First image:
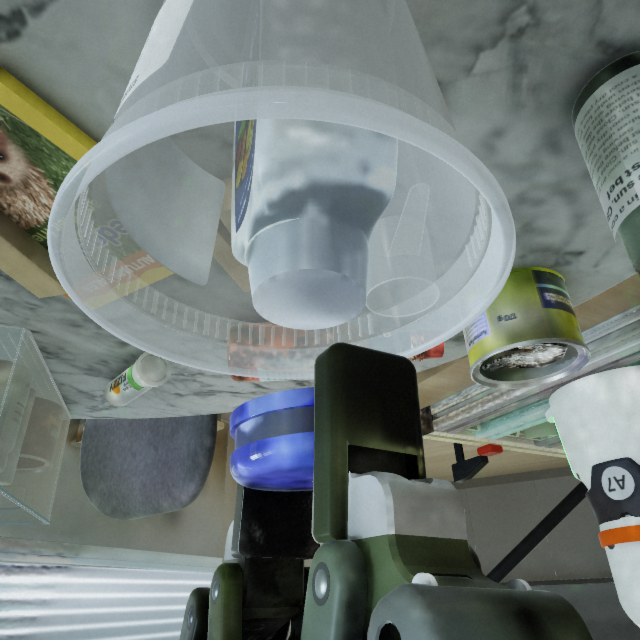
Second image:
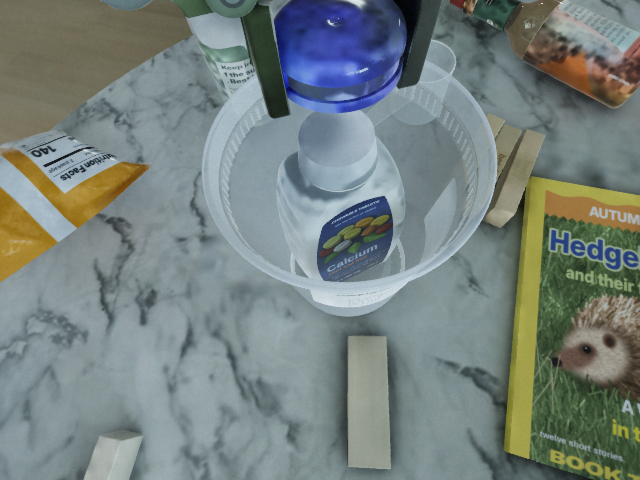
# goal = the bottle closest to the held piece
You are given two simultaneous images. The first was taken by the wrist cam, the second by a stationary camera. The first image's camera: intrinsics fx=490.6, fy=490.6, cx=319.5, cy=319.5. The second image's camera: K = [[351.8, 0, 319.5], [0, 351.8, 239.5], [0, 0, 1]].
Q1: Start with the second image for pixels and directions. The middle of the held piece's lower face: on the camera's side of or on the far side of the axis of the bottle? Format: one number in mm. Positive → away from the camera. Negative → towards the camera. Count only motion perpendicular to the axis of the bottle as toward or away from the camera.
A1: 2.1
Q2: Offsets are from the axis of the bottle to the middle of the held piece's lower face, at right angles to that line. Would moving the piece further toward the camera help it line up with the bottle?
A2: Yes
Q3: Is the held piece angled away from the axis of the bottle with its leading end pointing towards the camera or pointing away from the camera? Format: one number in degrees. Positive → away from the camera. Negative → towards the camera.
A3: -4
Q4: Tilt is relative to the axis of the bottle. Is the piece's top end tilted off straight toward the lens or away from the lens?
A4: Away from the lens, 4 degrees.
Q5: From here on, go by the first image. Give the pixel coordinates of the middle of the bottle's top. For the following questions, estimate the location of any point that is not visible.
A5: (309, 302)
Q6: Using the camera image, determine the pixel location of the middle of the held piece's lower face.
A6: (313, 413)
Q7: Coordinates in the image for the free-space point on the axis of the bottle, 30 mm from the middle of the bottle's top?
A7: (312, 410)
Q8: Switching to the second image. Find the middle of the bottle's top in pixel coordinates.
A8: (336, 134)
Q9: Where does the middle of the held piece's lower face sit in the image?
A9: (338, 67)
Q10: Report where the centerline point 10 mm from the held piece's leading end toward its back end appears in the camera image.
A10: (337, 37)
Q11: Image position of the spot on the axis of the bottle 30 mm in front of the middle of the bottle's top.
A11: (332, 72)
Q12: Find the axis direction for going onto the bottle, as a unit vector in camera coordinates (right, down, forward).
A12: [0.08, 0.38, 0.92]
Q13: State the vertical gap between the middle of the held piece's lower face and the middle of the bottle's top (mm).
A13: 30.0
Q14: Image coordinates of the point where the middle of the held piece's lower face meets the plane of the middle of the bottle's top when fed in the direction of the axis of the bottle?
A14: (340, 130)
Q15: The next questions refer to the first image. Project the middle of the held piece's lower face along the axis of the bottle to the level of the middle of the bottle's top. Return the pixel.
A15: (311, 307)
